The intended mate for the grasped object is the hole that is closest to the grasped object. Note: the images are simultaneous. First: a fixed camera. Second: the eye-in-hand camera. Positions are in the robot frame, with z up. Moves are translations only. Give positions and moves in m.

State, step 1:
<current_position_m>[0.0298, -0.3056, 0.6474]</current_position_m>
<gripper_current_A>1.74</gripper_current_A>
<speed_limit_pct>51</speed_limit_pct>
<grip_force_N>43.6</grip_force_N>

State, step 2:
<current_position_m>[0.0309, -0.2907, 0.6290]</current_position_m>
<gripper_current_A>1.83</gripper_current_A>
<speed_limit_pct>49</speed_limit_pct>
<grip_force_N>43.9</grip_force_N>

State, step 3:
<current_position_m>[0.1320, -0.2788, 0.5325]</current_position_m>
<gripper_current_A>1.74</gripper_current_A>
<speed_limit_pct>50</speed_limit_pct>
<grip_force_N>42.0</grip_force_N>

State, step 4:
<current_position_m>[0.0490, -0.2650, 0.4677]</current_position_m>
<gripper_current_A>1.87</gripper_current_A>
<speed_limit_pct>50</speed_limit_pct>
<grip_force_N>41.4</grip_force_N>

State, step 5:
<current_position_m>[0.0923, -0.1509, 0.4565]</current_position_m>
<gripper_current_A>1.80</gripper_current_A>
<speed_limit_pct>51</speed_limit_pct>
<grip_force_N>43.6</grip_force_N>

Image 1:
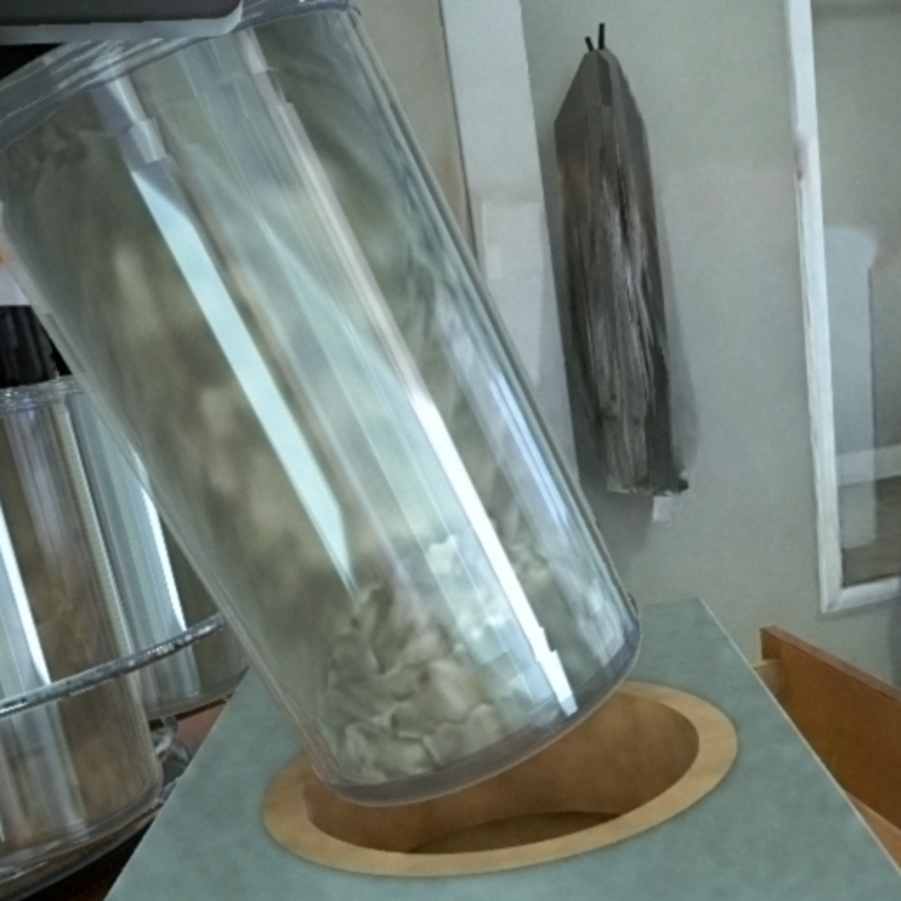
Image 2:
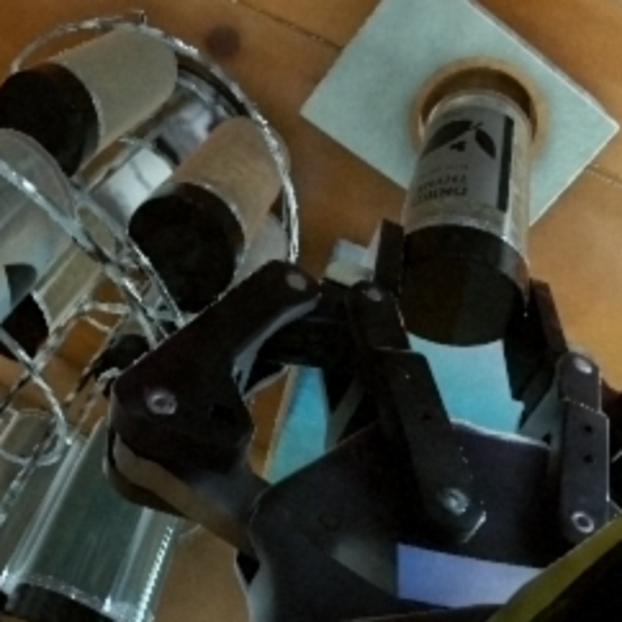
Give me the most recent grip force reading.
43.6 N
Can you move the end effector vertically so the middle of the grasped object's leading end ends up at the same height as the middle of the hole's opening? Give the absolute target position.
[0.0923, -0.1509, 0.4494]
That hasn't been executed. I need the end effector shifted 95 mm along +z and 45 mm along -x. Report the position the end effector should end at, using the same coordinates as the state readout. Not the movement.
[0.0473, -0.1509, 0.5515]
